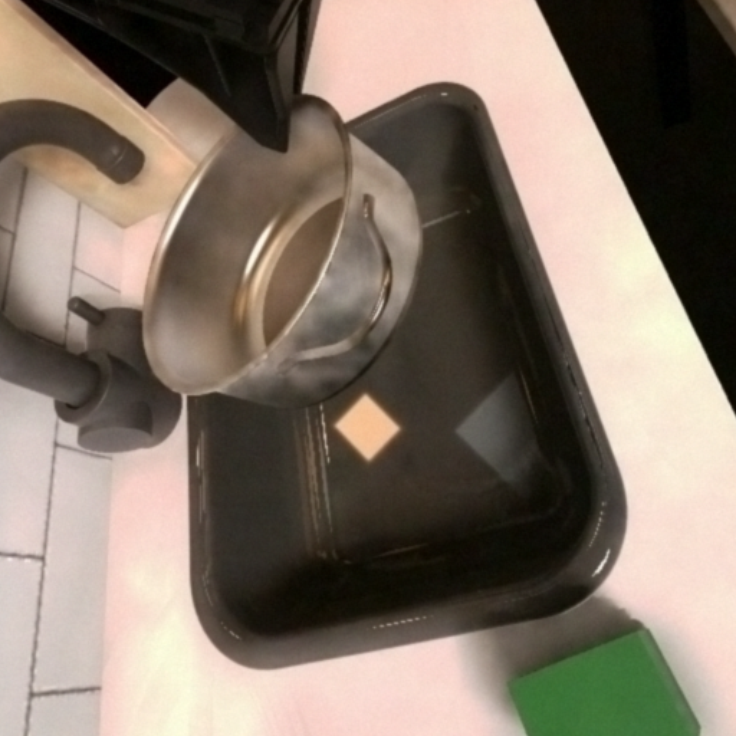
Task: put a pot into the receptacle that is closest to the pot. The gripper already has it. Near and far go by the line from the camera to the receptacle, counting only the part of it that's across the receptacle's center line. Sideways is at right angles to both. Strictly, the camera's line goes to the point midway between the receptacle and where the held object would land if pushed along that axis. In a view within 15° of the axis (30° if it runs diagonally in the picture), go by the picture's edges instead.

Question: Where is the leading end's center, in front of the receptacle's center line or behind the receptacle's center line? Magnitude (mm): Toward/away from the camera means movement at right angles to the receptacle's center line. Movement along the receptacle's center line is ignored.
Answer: Behind, 10.1 mm
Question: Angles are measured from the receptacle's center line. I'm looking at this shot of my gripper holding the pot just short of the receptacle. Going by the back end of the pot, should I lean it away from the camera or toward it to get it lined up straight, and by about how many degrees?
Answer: Toward the camera, 13°
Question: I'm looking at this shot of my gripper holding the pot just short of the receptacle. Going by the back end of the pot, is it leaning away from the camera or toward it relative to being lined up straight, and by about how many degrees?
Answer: Away from the camera, 13°
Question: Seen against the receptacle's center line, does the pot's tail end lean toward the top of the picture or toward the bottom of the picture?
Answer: Down
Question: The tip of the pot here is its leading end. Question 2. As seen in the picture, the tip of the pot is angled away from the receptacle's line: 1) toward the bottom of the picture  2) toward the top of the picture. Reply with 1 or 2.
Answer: 2
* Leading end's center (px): [327, 283]
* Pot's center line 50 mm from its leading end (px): [235, 237]
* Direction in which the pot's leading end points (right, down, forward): [0.68, 0.37, 0.63]
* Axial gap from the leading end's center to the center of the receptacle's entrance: 21.1 mm
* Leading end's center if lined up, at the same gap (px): [325, 316]
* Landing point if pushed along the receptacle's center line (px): [349, 302]
